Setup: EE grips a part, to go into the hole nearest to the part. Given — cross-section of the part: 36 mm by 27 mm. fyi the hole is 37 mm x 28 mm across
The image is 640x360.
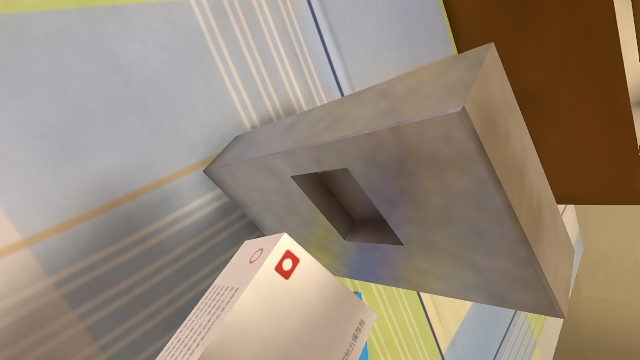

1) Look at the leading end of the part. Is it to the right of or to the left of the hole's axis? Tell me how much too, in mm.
right, 0.2 mm
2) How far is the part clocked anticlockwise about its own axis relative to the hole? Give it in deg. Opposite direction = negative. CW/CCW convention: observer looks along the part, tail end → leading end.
12
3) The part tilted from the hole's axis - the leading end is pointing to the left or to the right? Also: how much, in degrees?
0°
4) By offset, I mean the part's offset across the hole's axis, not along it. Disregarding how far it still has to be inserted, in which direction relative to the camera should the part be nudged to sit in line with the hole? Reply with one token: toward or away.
away
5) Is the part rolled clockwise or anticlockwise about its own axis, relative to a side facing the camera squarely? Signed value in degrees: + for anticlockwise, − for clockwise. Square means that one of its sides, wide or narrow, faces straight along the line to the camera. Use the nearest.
-26
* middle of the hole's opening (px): (346, 210)
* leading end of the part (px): (308, 275)
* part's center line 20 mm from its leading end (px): (269, 340)
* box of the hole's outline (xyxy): [289, 167, 404, 245]
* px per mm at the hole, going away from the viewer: 1.4
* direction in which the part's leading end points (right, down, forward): [0.49, -0.70, 0.52]
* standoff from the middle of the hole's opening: 27.9 mm
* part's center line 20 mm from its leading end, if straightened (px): (269, 340)
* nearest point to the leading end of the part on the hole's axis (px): (304, 279)
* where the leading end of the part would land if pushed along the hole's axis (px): (350, 204)
